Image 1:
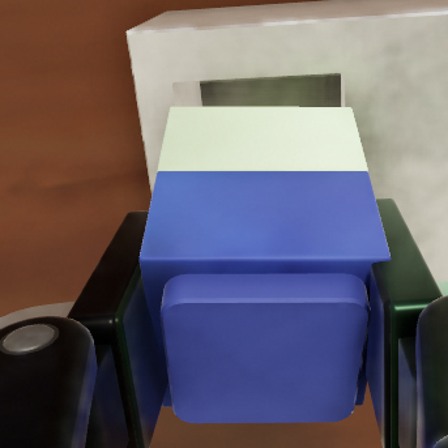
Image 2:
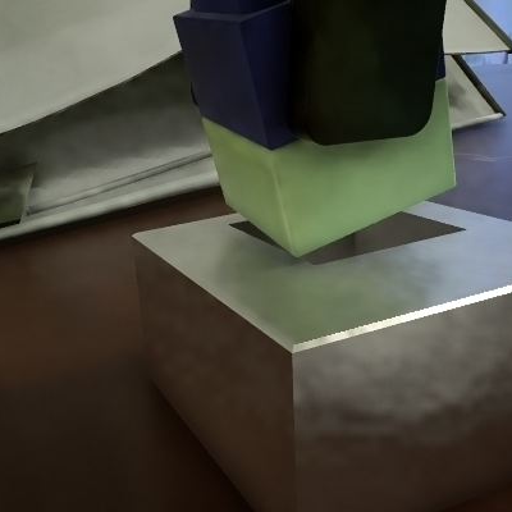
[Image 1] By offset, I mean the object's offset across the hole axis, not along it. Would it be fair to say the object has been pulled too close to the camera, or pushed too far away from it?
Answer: pushed
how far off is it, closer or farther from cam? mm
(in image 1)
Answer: farther, 1.8 mm
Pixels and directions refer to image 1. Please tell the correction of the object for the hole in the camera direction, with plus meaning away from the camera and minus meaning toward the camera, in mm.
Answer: -1.8 mm
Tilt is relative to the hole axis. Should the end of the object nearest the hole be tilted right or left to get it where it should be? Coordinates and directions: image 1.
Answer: right
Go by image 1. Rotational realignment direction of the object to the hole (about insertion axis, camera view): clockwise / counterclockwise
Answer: counterclockwise
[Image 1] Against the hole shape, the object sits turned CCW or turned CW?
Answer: CW
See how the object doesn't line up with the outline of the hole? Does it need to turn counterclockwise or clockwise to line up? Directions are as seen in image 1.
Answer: counterclockwise
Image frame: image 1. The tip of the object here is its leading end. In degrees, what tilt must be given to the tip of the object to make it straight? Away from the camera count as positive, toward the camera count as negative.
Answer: +13°
